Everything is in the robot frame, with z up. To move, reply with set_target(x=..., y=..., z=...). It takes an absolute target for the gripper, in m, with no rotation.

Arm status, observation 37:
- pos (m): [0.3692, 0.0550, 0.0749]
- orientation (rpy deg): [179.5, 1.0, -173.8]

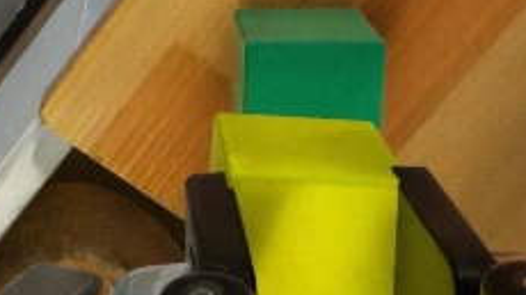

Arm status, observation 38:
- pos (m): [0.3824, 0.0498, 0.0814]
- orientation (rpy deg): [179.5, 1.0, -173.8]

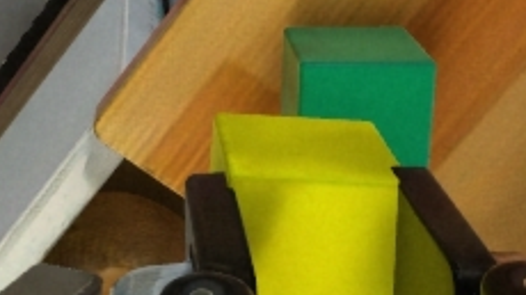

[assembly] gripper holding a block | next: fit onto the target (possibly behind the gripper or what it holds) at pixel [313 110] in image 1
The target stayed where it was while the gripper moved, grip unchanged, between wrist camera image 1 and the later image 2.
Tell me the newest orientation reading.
[179.5, 1.0, -173.8]

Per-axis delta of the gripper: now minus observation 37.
[0.0132, -0.0052, 0.0065]
